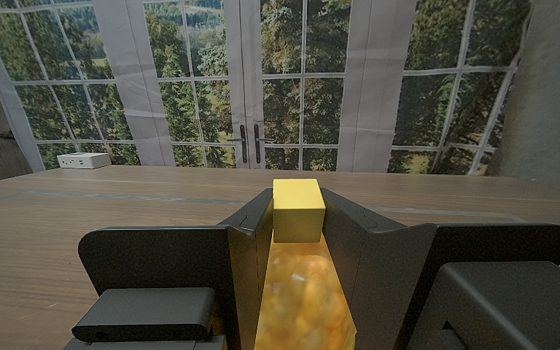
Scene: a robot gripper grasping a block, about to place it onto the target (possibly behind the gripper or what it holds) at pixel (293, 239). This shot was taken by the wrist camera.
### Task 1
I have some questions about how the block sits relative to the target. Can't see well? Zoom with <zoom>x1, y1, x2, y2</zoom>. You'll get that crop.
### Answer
<zoom>250, 170, 350, 270</zoom>
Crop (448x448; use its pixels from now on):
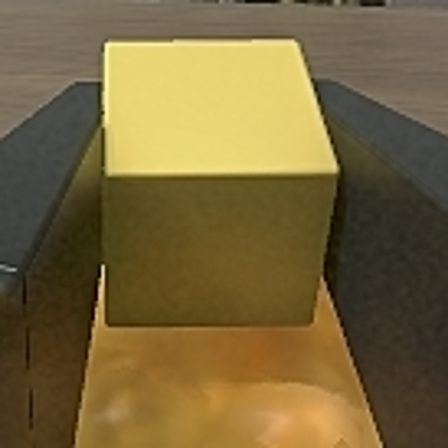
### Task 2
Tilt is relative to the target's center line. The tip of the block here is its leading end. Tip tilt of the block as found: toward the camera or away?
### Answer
As found, the tip is tilted 15.4° away from the camera.
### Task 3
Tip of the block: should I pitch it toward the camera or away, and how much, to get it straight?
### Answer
Toward, 15.4°
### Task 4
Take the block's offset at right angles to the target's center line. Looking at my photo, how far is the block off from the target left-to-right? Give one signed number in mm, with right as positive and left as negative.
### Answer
+1 mm
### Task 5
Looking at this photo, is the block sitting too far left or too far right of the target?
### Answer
It's sitting too far right.
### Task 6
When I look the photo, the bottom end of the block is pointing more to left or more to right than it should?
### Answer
left
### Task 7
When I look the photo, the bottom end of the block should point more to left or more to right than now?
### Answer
right
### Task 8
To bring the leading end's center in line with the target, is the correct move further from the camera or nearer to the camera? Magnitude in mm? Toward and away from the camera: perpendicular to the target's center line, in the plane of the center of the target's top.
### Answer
Nearer, 6 mm
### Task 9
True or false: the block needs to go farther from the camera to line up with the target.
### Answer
False
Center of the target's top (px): [194, 313]
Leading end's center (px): [200, 250]
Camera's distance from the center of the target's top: 11.4 cm
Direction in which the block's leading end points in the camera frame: [0.00, 0.84, 0.54]
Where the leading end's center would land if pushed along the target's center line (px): [200, 287]
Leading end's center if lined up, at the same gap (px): [195, 275]
